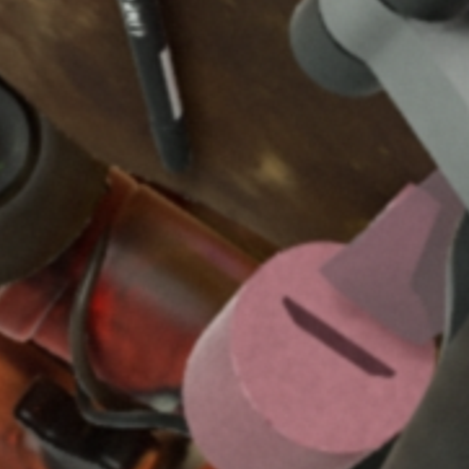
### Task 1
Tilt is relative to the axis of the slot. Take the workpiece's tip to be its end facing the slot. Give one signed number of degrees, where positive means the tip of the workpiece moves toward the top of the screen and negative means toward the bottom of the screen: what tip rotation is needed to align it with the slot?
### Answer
-2

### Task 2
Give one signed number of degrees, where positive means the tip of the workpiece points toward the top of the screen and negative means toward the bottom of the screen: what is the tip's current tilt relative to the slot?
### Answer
2

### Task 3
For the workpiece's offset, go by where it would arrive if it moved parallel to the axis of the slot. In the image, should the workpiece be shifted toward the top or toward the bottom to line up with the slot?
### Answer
Toward the bottom

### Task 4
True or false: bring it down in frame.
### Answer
True

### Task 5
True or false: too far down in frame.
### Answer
False

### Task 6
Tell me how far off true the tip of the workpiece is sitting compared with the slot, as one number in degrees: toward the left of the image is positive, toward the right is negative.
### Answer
3°

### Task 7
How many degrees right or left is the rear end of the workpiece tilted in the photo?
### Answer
3° right.

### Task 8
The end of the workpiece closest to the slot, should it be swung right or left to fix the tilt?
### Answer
It should be swung right.
